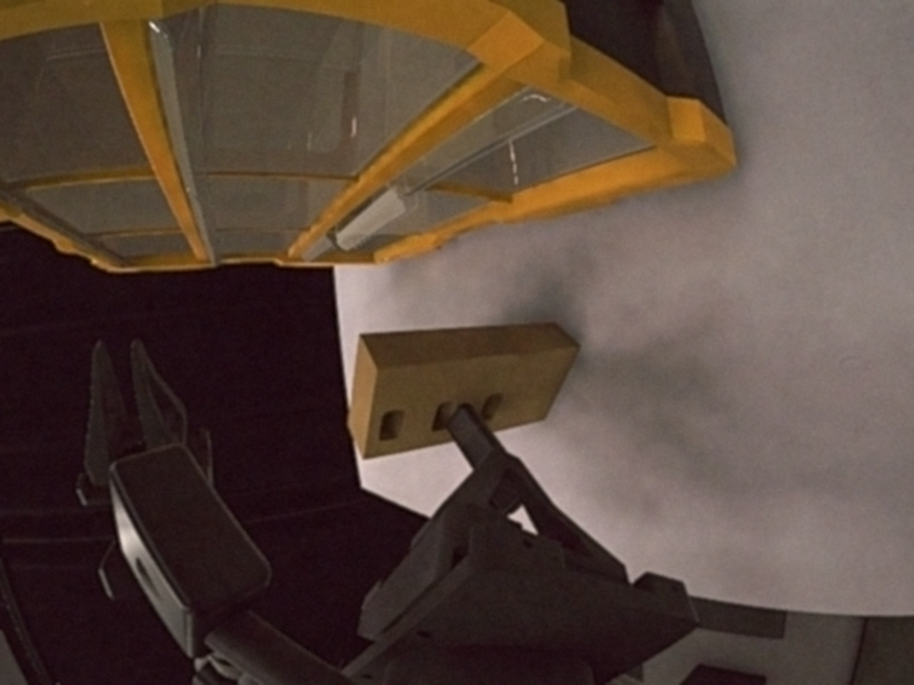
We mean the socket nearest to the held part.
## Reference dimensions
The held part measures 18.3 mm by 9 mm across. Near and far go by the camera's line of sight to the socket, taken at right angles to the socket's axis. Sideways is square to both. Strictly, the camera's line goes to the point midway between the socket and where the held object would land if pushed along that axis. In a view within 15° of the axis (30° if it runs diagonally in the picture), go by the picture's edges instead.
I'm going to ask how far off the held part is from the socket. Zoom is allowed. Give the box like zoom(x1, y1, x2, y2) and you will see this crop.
zoom(400, 350, 570, 520)
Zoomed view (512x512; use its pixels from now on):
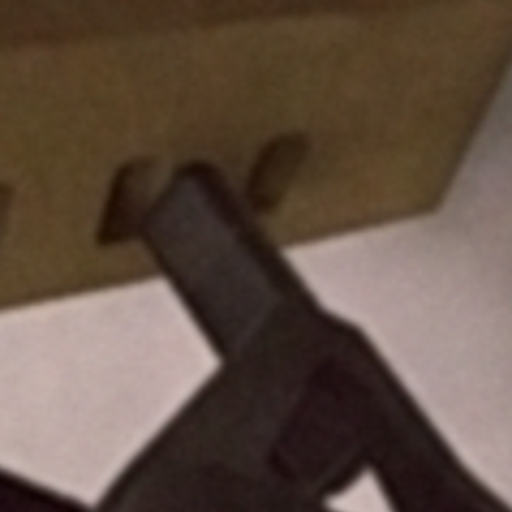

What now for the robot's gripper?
Twist the held part 26° counterclockwise, as seen from its back end. Shift the held part 6 mm left and 5 mm towards the camera. Then guide it straight in.

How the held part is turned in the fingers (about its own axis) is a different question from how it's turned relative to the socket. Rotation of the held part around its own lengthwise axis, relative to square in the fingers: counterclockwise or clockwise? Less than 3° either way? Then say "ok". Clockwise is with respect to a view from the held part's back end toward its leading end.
Clockwise
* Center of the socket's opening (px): (133, 202)
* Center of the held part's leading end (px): (174, 195)
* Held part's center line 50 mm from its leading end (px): (332, 421)
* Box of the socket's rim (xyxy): [94, 154, 172, 247]
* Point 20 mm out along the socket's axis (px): (189, 289)
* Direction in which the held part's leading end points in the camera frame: [-0.46, -0.57, 0.68]

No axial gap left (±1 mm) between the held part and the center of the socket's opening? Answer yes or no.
Yes
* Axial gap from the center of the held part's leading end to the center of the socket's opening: 0 mm
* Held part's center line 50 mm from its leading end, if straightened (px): (330, 423)
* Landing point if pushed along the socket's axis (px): (173, 194)
